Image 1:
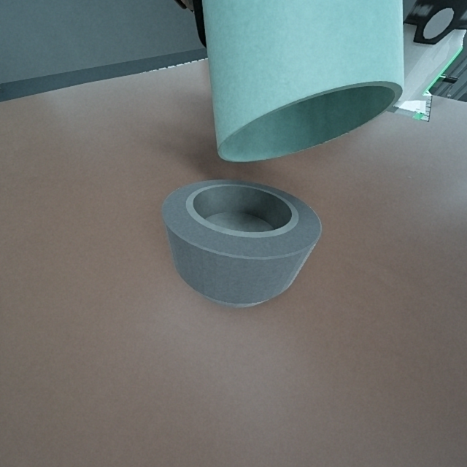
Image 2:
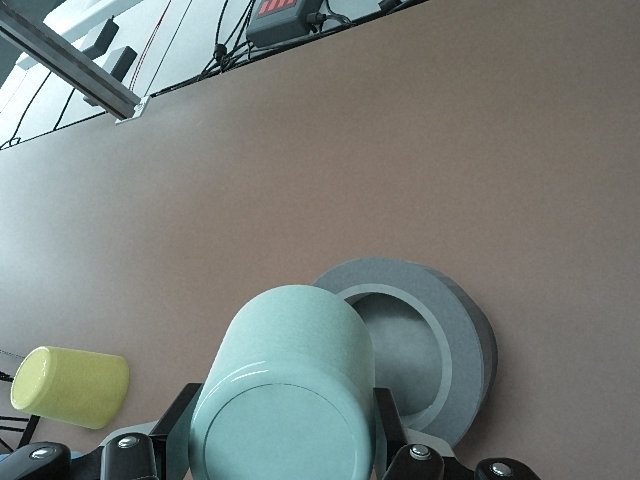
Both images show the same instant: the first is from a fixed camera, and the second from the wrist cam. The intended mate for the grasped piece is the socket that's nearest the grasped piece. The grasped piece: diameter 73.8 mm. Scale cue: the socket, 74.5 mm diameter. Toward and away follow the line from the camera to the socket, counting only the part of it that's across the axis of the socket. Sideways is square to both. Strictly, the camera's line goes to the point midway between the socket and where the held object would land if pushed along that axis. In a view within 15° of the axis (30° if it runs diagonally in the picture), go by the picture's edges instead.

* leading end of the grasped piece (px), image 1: (289, 140)
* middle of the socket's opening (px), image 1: (242, 203)
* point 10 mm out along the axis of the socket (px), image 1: (244, 190)
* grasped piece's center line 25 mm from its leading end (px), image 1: (285, 79)
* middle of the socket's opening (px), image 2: (373, 360)
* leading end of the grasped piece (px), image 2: (297, 359)
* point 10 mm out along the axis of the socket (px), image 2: (367, 363)
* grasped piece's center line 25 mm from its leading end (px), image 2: (293, 381)
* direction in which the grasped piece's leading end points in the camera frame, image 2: [0.02, -0.09, 1.00]
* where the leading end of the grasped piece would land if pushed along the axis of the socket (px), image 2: (335, 347)
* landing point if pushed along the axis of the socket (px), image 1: (268, 215)

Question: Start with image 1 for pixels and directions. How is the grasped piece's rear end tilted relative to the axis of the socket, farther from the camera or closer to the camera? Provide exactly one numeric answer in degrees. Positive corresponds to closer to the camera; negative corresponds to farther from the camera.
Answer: -19

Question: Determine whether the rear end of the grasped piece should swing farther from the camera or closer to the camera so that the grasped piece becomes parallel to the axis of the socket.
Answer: closer

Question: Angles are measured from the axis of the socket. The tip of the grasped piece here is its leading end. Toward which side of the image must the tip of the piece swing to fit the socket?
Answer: Left

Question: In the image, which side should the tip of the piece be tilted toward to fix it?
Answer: Left

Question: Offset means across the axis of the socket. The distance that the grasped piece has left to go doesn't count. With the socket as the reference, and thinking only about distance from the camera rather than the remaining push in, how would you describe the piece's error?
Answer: Closer to the camera than the target

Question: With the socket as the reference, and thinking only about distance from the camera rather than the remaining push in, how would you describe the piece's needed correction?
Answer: Further from the camera

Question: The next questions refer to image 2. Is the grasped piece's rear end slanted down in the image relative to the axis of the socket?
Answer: yes

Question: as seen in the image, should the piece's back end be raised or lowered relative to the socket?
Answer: it should be raised.
